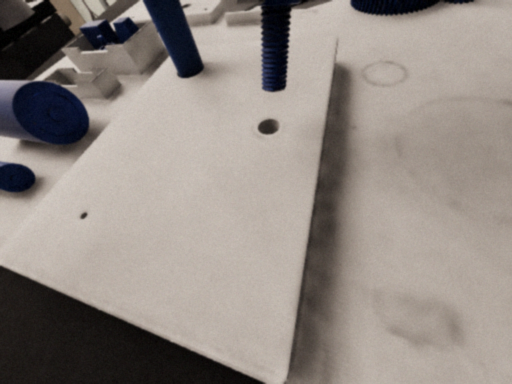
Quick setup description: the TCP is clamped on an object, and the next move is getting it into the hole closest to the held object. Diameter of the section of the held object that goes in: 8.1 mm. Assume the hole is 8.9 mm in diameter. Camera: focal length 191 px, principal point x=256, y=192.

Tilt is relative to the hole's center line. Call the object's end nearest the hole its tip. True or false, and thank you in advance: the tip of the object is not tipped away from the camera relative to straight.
True
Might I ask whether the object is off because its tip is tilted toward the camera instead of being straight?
Yes
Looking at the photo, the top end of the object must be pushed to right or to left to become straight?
left
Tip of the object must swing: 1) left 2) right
2
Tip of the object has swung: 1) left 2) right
1
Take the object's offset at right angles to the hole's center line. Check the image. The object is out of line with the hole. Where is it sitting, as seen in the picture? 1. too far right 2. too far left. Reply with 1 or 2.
1
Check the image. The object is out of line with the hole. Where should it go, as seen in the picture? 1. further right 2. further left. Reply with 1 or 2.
2
